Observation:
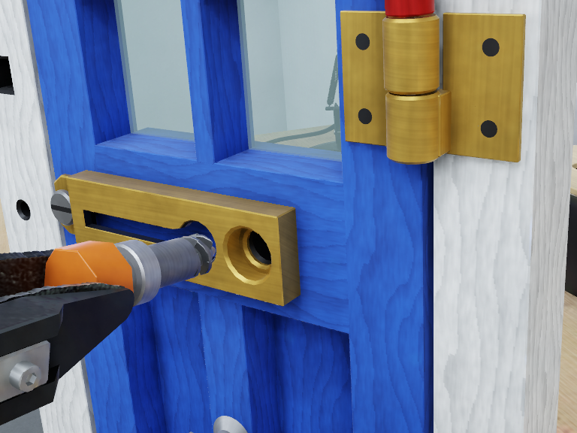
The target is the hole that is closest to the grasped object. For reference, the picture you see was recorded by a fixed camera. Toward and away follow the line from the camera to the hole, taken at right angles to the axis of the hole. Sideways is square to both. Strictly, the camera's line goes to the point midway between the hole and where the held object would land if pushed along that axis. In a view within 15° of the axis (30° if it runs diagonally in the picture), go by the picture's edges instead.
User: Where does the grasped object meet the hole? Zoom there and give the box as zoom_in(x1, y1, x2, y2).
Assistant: zoom_in(90, 80, 350, 340)
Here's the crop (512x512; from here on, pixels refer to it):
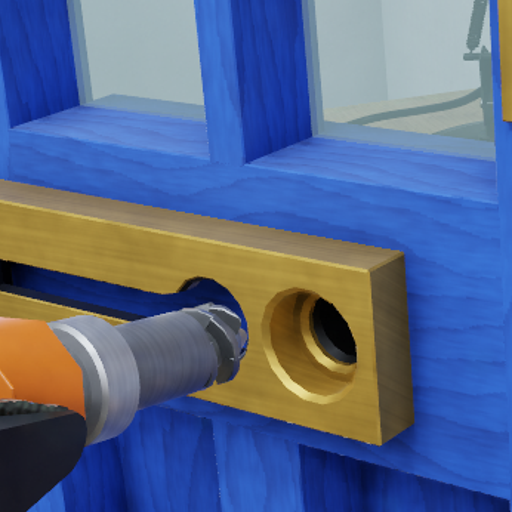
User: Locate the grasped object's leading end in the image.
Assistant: x=242, y=335
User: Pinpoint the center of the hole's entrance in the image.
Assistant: x=310, y=345
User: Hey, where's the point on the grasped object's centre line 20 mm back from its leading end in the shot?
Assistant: x=151, y=360
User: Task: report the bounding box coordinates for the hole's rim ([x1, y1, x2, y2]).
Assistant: [267, 292, 354, 397]
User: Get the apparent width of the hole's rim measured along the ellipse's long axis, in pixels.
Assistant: 110
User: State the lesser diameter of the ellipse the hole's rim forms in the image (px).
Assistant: 78
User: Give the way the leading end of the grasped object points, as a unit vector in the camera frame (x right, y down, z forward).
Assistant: [0.56, -0.14, 0.82]
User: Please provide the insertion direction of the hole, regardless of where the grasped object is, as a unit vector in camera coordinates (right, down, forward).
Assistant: [0.58, -0.31, 0.75]
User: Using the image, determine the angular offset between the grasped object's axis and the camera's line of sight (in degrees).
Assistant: 40.7
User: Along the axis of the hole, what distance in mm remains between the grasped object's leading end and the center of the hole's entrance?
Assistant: 18.2 mm
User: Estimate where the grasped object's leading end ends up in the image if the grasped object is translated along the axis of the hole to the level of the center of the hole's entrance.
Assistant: x=317, y=296
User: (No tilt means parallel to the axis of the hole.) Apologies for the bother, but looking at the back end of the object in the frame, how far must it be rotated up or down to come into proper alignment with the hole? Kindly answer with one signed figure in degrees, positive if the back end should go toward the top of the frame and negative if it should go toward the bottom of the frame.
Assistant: -7.7°
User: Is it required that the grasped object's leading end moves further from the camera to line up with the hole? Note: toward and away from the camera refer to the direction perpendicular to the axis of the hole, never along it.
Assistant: Yes
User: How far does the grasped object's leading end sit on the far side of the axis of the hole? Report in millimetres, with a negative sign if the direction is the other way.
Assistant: -6.5
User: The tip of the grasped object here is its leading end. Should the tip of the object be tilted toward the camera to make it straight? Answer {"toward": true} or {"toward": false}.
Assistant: {"toward": true}
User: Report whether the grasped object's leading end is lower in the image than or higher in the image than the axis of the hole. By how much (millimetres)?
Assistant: 6.3 mm higher
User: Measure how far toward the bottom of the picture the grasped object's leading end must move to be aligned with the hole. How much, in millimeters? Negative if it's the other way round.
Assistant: 6.3
